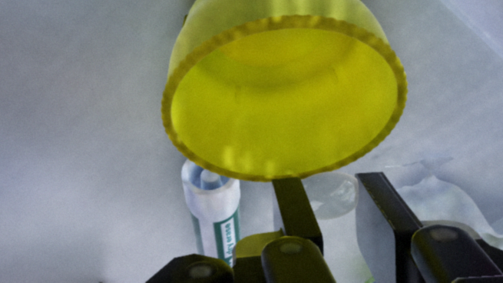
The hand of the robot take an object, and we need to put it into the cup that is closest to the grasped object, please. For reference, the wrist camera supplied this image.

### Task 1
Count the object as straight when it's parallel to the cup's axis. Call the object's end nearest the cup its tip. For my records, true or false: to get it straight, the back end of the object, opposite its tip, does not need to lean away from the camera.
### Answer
True
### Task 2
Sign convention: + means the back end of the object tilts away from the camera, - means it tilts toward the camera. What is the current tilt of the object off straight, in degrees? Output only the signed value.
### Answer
+4
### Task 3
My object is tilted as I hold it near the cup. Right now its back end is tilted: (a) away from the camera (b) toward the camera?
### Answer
a
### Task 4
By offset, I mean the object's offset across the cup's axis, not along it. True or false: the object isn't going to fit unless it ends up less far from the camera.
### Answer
True
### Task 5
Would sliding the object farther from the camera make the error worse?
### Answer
Yes
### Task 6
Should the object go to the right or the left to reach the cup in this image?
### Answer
The left
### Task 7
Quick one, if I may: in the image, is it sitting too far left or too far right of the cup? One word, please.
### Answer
right
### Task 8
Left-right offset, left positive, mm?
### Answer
-7.2 mm
